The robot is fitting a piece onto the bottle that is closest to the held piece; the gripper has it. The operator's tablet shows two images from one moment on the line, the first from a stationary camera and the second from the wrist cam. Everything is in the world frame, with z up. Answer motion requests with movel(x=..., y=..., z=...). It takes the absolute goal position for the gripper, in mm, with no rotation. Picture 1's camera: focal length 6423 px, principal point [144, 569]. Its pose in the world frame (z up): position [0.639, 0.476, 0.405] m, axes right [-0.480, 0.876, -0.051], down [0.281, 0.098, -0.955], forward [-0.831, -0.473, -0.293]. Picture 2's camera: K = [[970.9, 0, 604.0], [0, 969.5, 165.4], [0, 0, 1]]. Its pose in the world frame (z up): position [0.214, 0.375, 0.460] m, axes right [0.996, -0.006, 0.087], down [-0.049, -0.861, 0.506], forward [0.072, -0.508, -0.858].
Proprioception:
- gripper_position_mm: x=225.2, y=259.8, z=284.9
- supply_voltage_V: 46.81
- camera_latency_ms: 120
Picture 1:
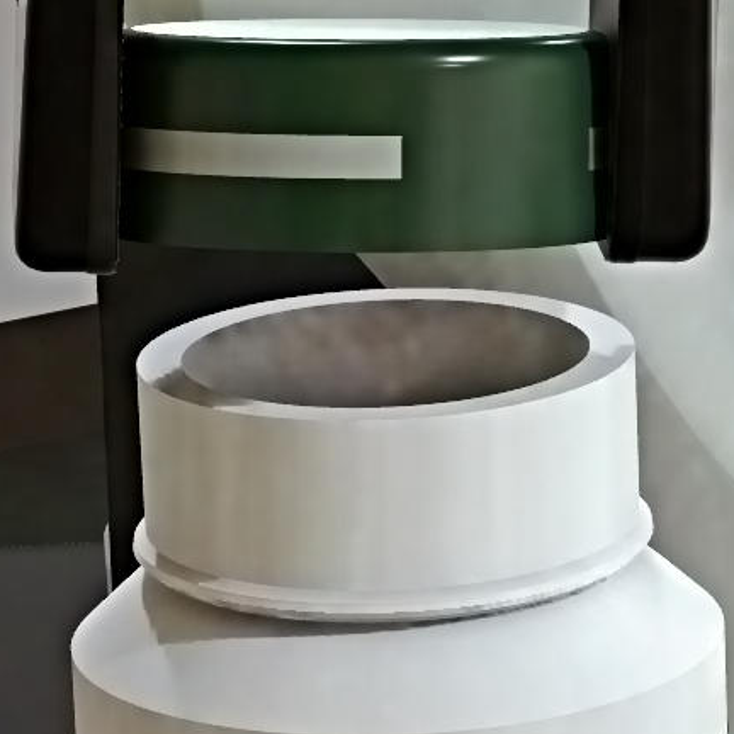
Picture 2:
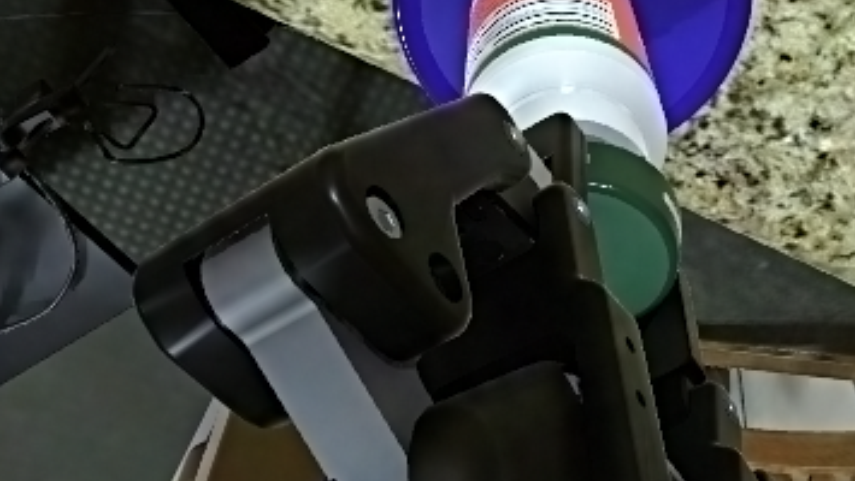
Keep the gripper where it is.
movel(x=225.2, y=259.8, z=284.9)
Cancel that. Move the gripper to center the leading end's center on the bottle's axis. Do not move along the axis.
movel(x=221.4, y=259.6, z=284.9)
